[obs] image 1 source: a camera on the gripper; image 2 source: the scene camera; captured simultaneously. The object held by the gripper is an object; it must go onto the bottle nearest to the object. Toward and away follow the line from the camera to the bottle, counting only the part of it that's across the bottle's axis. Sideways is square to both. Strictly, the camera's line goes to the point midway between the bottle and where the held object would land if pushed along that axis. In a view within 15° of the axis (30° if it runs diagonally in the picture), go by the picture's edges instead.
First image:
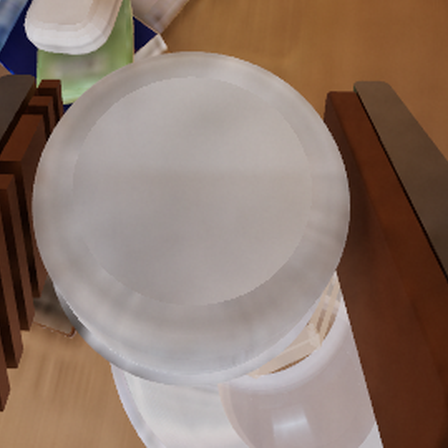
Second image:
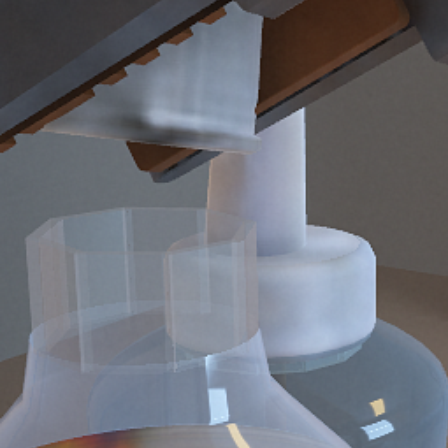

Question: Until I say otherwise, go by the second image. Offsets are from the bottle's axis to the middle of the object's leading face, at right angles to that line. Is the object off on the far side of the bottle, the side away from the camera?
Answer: No
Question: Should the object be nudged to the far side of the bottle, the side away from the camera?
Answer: Yes
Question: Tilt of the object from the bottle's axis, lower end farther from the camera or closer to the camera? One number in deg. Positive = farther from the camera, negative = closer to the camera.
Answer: -9
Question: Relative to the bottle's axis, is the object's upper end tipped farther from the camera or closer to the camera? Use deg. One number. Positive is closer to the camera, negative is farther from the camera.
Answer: -9
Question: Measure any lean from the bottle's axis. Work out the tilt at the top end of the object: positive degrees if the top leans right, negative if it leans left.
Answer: +8°
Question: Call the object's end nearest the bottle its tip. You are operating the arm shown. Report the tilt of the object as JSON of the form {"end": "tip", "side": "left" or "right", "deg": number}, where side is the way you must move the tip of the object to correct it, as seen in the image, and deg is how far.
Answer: {"end": "tip", "side": "right", "deg": 8}
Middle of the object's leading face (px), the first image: [190, 234]
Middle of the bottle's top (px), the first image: [241, 260]
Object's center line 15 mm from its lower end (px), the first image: [192, 188]
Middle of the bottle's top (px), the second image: [145, 229]
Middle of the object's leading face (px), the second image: [115, 138]
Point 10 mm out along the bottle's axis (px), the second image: [141, 142]
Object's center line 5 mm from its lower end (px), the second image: [119, 92]
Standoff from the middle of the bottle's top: 11.1 mm
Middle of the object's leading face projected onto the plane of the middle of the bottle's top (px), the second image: [120, 237]
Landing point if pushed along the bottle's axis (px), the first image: [207, 259]
